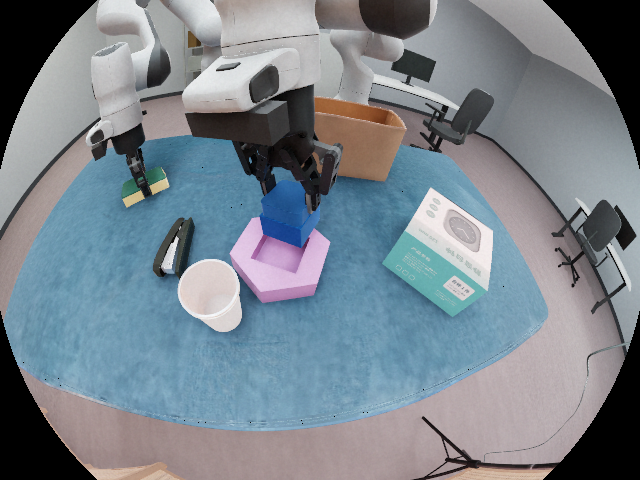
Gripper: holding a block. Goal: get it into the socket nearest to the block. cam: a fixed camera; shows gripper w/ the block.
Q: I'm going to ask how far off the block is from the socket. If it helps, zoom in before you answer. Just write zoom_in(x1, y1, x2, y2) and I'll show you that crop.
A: zoom_in(200, 160, 350, 310)
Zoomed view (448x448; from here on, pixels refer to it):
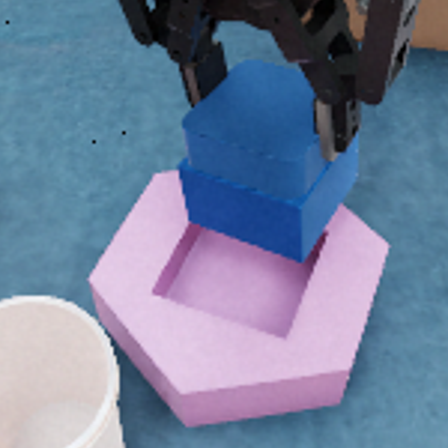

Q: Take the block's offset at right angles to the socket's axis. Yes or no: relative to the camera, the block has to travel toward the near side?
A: Yes

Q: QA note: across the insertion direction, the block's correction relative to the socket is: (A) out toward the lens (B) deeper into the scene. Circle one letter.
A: A

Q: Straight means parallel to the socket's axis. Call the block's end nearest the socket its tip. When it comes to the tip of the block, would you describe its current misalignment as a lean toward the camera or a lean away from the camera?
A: Toward

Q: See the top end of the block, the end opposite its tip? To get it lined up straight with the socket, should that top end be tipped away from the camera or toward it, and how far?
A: Toward the camera, 3 degrees.

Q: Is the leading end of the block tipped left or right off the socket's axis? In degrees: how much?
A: Right, 7°

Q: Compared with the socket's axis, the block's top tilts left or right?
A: Left

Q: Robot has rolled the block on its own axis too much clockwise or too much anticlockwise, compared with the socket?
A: clockwise

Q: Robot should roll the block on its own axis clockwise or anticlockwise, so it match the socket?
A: anticlockwise
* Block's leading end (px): [274, 198]
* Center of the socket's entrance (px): [242, 261]
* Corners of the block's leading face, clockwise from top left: [250, 144], [357, 178], [302, 264], [187, 221]
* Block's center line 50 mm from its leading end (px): [268, 123]
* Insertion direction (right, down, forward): [-0.16, 0.63, 0.76]
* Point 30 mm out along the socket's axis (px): [243, 223]

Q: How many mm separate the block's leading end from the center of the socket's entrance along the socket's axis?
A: Can't tell exactly from this far: about 0 to 31 mm. A closer look would settle it.
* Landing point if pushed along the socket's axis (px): [272, 218]
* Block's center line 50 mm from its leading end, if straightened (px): [281, 126]
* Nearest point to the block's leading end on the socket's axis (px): [243, 242]
